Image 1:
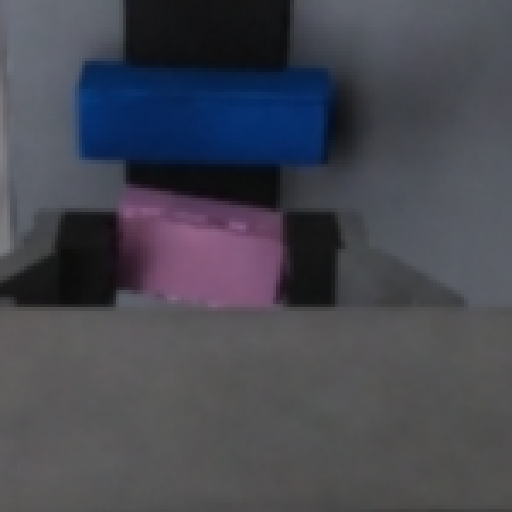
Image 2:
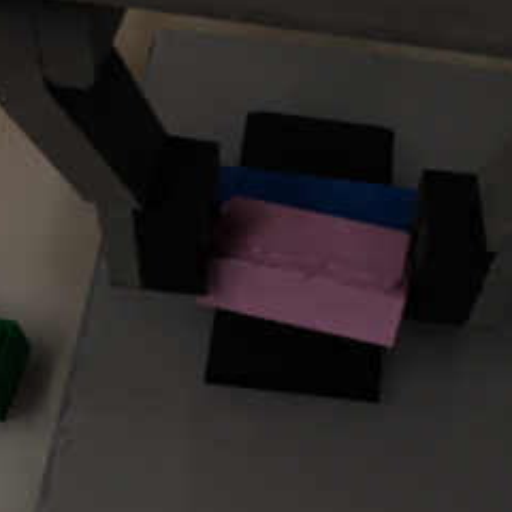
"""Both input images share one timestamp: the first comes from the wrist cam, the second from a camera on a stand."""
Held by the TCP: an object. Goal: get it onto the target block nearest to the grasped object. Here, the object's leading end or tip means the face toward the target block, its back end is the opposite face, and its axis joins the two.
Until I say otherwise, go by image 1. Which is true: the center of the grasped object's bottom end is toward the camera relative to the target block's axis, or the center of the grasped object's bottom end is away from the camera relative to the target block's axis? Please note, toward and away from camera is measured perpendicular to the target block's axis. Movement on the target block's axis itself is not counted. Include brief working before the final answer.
Image 1: leading end at [200, 239], target block at [203, 134]
Image 2: leading end at [304, 294], target block at [313, 205]
Let g be the gap along the axis, d the offset away from image 1's camera, and s the offset to the right in image 1
s ≈ 0.3 mm
In image 1 it looks 19.7 mm out along the axis: 0.59 g + 0.81 d = 19.7
In image 2 it looks -14.3 mm out along the axis: 0.62 g - 0.78 d + 0.01 s = -14.3
Solving: g = 3.9 mm, d = 21.5 mm
So: away
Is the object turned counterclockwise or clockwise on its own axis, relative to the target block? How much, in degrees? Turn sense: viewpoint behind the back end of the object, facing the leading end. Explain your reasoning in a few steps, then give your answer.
Across its leading end, its midline runs from [118, 225] to [281, 253]
Matched to the target block, that would run from [116, 238] to [283, 240]
So it's rolled about 9° clockwise
So: clockwise, 9 deg
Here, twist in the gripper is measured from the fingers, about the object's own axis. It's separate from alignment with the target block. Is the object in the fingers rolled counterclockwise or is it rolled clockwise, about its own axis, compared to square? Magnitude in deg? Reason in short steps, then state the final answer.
Across its leading end, its midline runs from [118, 225] to [281, 253]
Square in the fingers, that would run from [116, 239] to [283, 239]
So it's rolled about 10° clockwise
So: clockwise, 10 deg
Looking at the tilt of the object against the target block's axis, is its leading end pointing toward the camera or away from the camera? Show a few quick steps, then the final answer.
Leading end at [200, 239]
10 mm back along its center line: [199, 260]
If it were straight, that would be at [198, 278]
The difference has a component of 14.9 px toward the camera
At about 4.29 px/mm, that's 14.9 / 4.29 = 3.5 mm
Its back end leans asin(3.5 / 10) = 20° that way, so its leading end points away from the camera
So: away
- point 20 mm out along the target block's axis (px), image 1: [200, 206]
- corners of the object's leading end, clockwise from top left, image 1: [125, 185], [289, 213], [274, 293], [110, 265]
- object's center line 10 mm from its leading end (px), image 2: [311, 244]
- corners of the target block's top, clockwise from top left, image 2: [194, 160], [438, 190], [437, 252], [182, 221]
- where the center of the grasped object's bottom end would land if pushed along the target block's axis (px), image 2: [302, 307]
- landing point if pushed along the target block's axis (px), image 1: [200, 225]
